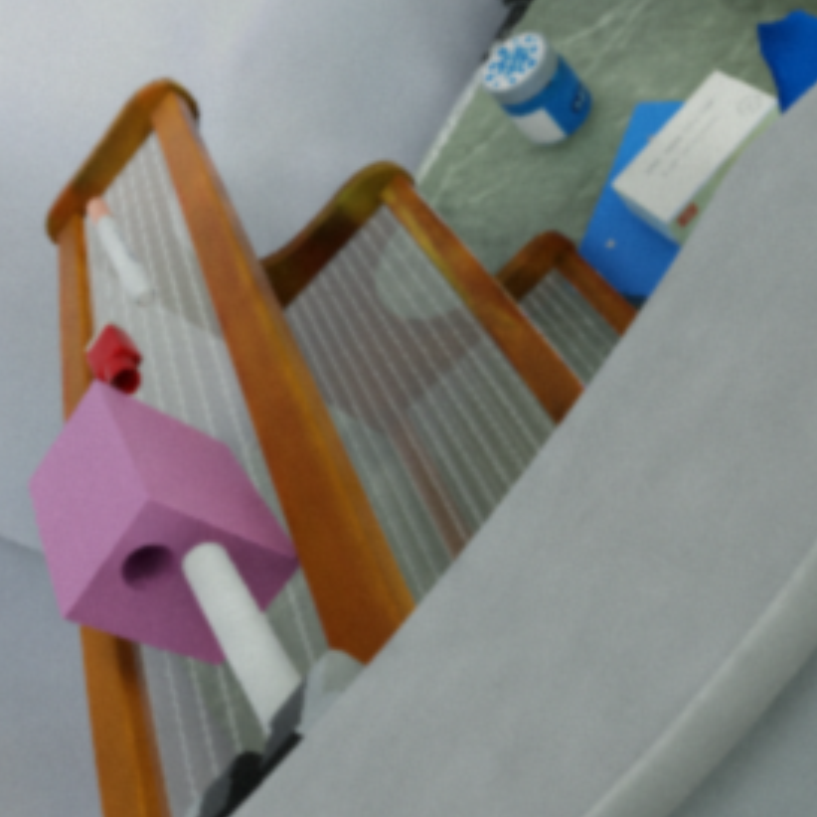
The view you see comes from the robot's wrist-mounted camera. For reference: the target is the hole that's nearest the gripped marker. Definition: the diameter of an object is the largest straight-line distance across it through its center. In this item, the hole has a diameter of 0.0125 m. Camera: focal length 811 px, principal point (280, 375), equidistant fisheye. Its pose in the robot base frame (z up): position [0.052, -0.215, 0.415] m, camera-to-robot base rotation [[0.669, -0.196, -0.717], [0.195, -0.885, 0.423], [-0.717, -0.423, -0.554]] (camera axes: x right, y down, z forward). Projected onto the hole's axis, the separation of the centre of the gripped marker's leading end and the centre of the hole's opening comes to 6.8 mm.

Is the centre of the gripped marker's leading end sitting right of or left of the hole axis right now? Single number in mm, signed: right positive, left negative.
10.9

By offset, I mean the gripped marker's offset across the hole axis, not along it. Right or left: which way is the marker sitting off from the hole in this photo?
right

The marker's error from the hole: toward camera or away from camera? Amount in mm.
Toward camera, 1.3 mm.

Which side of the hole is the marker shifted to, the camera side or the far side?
The camera side, 1.3 mm.

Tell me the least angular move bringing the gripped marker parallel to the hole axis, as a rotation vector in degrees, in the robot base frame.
[0, 0, 0]

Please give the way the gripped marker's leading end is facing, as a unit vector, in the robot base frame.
[-0.77, 0.64, 0.00]

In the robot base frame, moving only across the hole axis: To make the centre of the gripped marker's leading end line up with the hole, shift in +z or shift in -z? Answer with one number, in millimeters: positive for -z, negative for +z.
-5.4

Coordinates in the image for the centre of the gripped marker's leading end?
(204, 561)

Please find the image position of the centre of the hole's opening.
(149, 568)

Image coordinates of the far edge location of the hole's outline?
(159, 587)

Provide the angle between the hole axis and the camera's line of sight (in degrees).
41.6

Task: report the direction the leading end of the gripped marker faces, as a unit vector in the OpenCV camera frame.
[-0.39, -0.42, 0.82]

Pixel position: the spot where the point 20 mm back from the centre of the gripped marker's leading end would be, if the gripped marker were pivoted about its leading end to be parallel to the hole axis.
(238, 625)

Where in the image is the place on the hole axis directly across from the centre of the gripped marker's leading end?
(158, 588)

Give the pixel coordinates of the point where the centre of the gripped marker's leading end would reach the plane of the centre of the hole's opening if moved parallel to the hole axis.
(194, 542)
